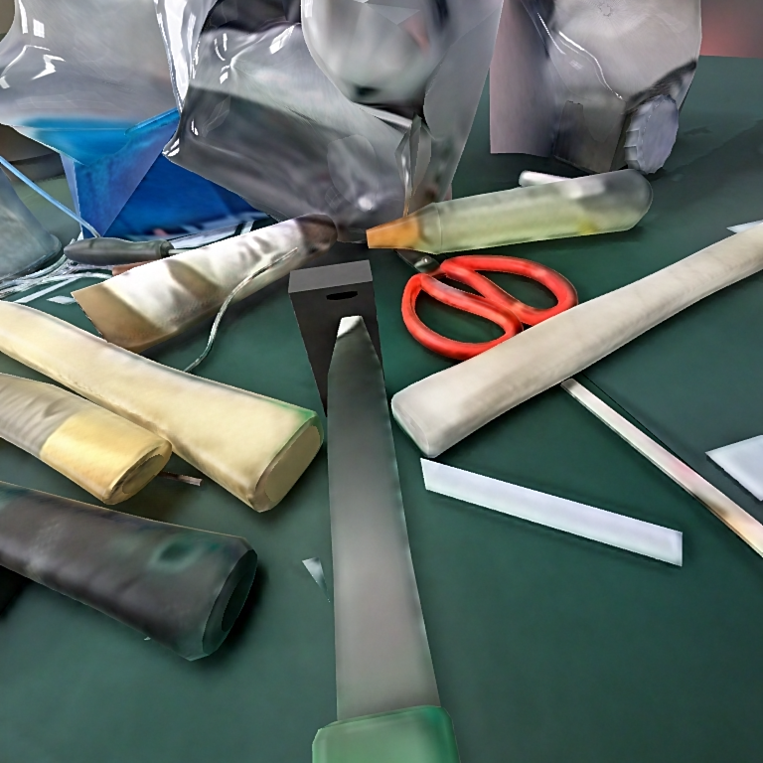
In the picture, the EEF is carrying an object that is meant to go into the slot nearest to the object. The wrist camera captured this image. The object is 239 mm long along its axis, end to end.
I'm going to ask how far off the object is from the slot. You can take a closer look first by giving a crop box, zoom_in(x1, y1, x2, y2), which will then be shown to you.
zoom_in(280, 280, 400, 400)
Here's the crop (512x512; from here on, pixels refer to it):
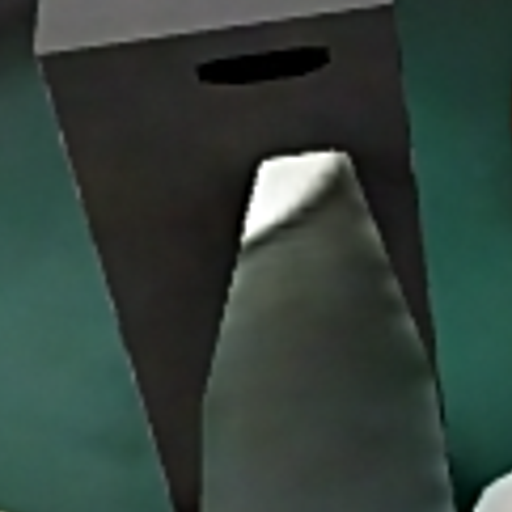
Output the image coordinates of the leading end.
[304, 161]
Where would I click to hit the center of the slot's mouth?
[263, 67]
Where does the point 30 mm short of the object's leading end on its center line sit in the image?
[330, 368]
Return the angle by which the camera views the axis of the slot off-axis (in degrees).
31°
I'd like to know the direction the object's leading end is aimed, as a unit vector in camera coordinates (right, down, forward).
[-0.13, -0.68, 0.72]
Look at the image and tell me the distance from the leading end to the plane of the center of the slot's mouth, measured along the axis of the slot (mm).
2.1 mm
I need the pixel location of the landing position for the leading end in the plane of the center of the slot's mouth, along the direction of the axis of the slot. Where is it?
[302, 149]
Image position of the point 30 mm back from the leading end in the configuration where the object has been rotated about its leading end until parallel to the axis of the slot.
[326, 372]
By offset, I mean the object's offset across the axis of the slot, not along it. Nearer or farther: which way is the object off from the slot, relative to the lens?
Farther
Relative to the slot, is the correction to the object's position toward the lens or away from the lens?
Toward the lens
